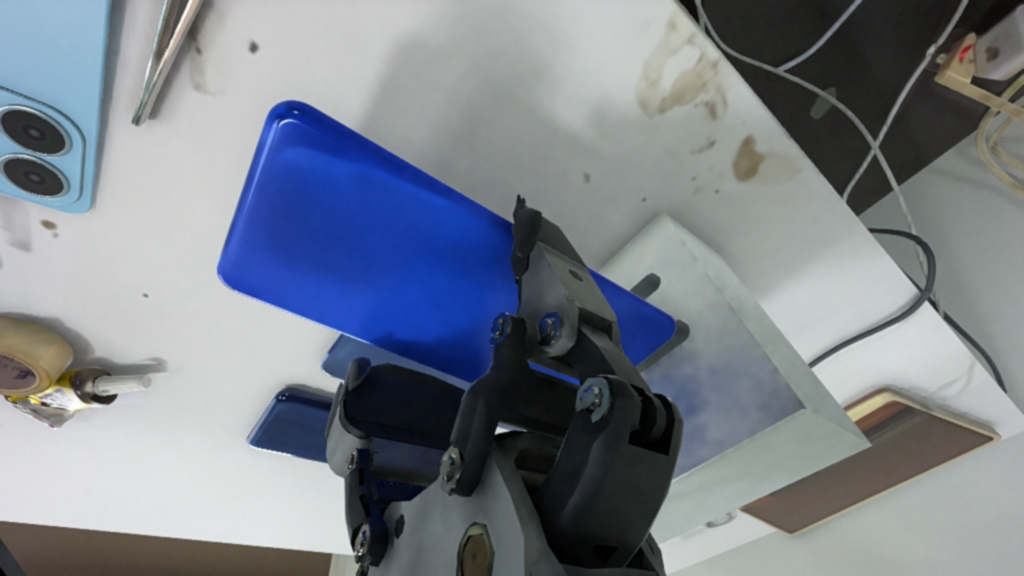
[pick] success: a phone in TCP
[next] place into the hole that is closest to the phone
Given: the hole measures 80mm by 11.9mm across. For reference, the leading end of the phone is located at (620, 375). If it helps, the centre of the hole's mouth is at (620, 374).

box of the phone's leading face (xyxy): [572, 324, 679, 419]
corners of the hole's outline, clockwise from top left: (562, 406), (681, 314), (693, 334), (567, 427)
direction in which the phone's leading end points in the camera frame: [0.82, 0.42, 0.39]
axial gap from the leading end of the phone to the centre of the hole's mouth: 3.5 mm
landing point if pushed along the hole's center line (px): (625, 378)
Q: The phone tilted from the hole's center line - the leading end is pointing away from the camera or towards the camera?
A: towards
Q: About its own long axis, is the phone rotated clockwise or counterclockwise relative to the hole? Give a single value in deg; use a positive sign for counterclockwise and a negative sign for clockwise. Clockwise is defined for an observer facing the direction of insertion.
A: 0
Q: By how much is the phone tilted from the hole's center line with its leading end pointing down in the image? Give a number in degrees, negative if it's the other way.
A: 1
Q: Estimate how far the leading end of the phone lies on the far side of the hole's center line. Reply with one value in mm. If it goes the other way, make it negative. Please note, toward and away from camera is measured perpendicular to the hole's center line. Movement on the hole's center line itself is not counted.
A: -3.8
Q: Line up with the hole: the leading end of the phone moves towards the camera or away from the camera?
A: away
